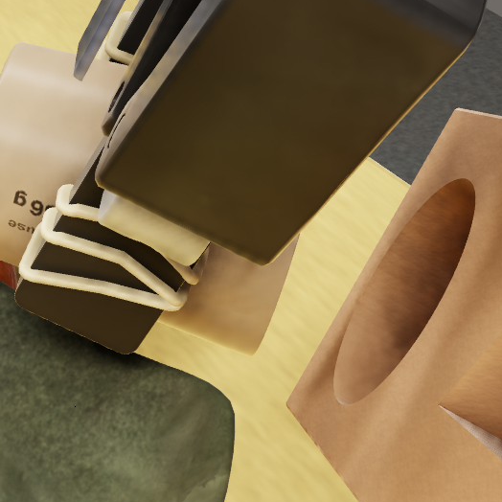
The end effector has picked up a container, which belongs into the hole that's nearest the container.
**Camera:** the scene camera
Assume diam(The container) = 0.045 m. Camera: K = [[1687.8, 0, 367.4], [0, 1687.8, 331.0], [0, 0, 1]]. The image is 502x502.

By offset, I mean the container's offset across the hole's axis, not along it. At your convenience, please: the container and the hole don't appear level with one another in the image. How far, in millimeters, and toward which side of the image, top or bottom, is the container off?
Toward the bottom, 1.4 mm
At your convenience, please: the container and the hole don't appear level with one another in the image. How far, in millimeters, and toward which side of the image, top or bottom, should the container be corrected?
Toward the top, 1.4 mm
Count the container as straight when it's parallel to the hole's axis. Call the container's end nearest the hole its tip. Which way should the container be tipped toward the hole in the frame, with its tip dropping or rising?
dropping
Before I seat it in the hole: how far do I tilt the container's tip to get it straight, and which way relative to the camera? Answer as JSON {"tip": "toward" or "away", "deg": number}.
{"tip": "away", "deg": 6.9}
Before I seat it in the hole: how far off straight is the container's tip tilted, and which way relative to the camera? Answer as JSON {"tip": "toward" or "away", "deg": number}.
{"tip": "toward", "deg": 6.9}
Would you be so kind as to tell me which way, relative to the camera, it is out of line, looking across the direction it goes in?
Away from the camera
